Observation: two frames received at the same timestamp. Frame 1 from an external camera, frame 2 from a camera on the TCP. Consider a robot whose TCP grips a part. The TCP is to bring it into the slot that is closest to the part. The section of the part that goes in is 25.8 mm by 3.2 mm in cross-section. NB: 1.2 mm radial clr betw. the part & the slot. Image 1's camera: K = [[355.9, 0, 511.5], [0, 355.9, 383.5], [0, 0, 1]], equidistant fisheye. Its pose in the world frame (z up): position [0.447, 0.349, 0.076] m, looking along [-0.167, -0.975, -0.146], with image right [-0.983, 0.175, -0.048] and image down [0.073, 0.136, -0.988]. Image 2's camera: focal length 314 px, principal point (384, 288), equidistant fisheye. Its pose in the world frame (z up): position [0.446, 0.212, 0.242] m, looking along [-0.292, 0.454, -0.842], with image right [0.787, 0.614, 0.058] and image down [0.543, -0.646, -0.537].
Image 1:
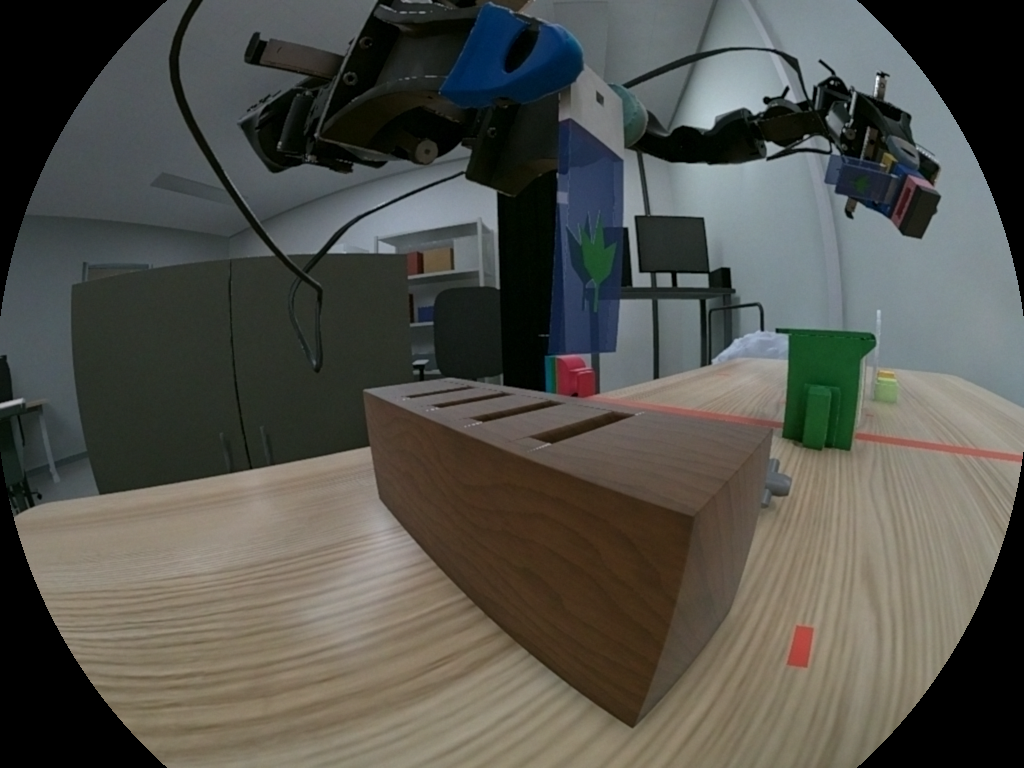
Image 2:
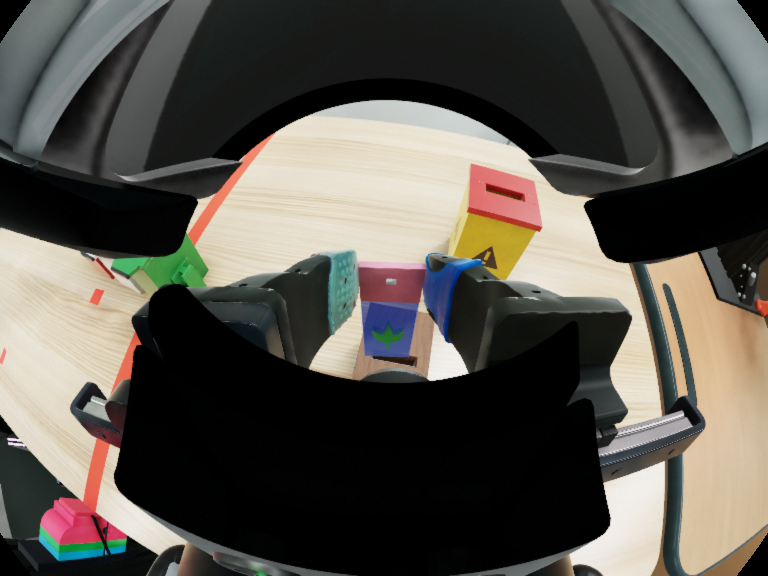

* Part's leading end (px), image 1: (586, 353)
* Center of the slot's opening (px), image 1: (587, 425)
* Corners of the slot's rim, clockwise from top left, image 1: (529, 436), (614, 411), (634, 414), (551, 443)
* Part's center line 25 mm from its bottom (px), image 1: (592, 248)
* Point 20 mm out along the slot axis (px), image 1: (586, 335)
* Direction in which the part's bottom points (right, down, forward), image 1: [-0.06, 0.98, 0.19]
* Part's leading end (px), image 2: (386, 354)
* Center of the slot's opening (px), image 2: (393, 358)
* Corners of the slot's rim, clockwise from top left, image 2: (372, 349), (417, 357), (415, 366), (370, 358)
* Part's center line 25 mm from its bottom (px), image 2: (388, 332)
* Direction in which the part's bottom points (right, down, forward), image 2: [-0.02, 0.62, 0.78]
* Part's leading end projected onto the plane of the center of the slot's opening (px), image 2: (385, 362)
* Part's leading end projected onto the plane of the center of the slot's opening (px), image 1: (587, 417)
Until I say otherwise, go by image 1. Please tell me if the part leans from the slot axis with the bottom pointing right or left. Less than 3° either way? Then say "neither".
Left
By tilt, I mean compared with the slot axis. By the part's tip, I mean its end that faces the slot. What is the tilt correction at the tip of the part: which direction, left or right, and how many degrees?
Right, 6°
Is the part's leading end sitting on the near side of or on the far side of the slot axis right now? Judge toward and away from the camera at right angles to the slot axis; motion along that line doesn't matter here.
Far side
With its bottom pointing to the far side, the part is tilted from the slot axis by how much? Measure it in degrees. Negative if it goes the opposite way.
1
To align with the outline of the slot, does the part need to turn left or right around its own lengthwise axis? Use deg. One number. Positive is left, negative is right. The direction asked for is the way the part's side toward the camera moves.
9
